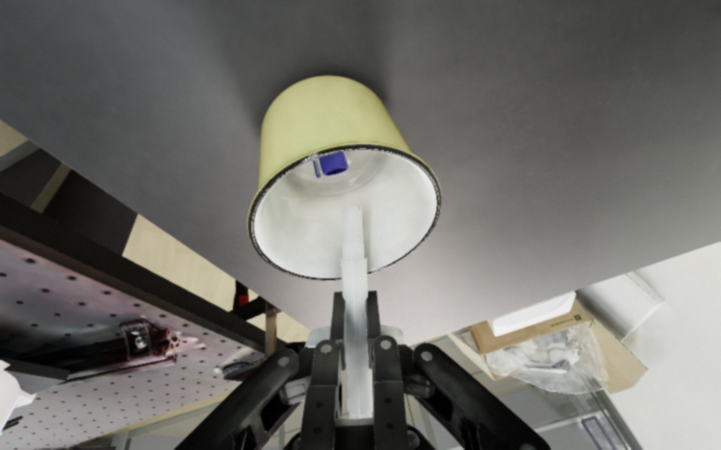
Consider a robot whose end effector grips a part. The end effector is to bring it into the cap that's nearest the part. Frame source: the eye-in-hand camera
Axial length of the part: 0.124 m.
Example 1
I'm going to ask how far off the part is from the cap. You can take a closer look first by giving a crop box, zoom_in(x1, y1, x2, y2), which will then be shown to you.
zoom_in(270, 130, 420, 280)
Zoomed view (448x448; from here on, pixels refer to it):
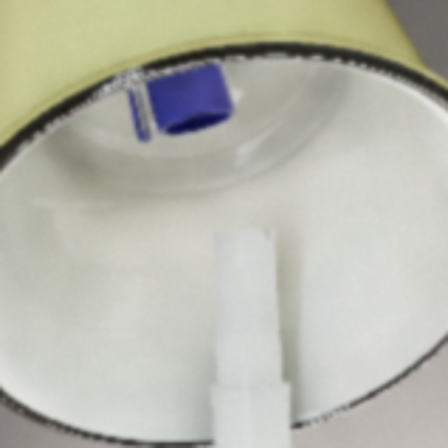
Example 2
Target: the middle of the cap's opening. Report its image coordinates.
(197, 123)
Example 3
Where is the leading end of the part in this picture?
(243, 231)
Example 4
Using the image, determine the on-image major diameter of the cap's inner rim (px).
67 px
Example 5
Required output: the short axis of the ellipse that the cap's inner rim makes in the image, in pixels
14 px
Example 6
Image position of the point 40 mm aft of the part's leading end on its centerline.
(252, 435)
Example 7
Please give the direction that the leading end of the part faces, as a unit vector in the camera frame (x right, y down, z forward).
[-0.04, -1.00, 0.02]
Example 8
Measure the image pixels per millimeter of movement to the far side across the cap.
1.1
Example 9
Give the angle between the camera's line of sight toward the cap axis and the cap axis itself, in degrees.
78°
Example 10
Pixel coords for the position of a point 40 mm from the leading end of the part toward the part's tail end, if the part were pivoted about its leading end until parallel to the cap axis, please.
(296, 428)
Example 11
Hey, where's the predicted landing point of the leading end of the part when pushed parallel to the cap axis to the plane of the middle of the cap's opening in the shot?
(213, 119)
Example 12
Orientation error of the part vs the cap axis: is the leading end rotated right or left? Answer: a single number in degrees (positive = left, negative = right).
-12
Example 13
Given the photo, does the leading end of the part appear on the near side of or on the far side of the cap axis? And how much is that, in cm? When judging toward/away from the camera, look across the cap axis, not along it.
Unclear from this view: probably between 0.80 cm to the near side and 0.40 cm to the far side. A closer look or another angle would help.
